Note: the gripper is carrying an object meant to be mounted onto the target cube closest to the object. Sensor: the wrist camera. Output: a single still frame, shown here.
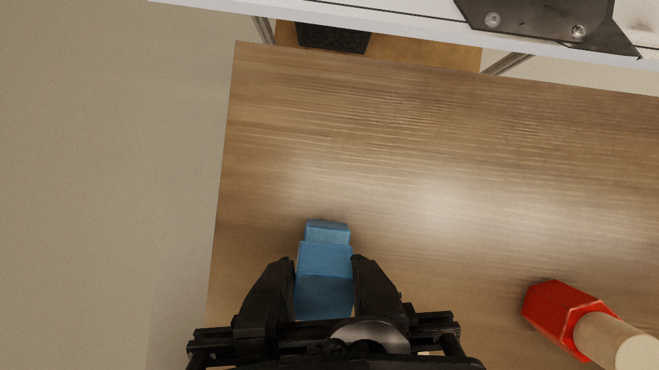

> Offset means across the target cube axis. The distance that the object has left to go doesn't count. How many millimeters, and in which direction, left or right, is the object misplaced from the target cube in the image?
2 mm, left

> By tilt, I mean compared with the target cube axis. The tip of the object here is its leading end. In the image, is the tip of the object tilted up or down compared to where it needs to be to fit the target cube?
up
